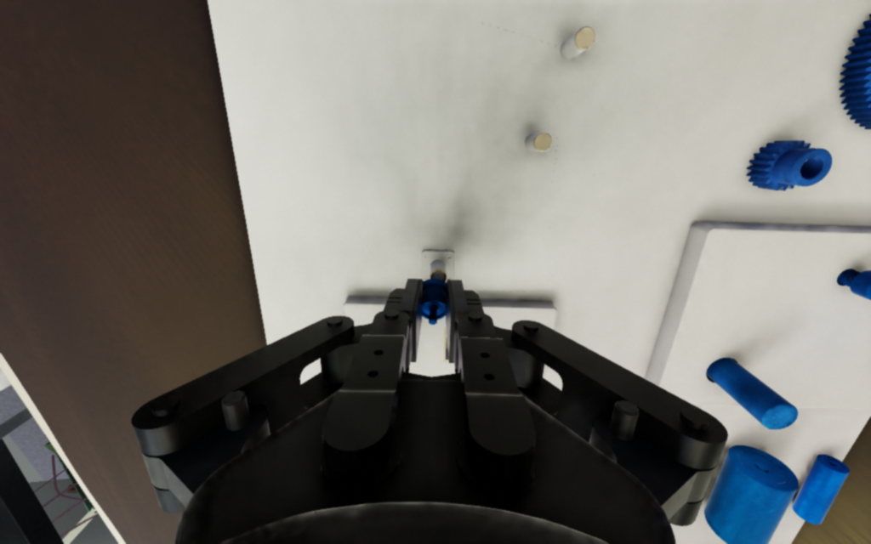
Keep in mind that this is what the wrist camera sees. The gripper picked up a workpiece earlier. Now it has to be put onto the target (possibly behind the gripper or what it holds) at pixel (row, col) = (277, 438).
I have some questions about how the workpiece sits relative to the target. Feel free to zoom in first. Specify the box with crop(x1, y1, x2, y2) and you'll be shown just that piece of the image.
crop(390, 250, 490, 350)
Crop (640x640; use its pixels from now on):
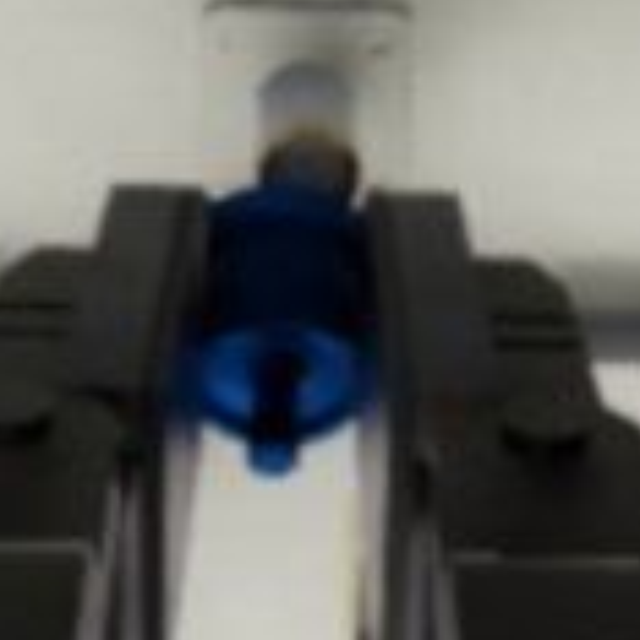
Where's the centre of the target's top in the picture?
(308,176)
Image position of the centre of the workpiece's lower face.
(284,244)
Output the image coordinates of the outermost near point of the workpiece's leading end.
(284,176)
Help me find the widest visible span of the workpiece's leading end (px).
184 px
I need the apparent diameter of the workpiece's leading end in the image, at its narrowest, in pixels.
129 px
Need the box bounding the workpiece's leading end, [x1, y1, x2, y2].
[193, 178, 376, 308]
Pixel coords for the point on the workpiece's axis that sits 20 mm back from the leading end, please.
(276,442)
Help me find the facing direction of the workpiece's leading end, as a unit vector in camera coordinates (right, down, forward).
[0.03, -0.66, 0.75]
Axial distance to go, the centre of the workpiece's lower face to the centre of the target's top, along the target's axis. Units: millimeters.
3.3 mm
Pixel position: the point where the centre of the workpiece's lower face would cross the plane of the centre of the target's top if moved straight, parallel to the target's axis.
(285,228)
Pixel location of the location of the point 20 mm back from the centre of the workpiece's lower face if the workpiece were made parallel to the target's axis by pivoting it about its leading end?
(281,362)
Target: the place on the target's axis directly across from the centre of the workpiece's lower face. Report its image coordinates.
(308,192)
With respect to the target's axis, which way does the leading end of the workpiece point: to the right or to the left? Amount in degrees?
right, 1 degree
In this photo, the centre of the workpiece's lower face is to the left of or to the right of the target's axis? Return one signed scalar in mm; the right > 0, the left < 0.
-1.8
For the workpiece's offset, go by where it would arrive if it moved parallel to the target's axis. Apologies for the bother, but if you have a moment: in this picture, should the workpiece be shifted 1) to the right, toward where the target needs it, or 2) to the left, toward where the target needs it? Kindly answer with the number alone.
1
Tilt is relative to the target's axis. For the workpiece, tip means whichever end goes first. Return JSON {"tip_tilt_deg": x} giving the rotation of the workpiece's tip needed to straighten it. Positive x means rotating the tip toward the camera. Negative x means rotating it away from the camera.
{"tip_tilt_deg": -20}
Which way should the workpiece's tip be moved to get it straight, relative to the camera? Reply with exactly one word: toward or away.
away
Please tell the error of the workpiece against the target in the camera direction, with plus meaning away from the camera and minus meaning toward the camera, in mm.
+4.4 mm
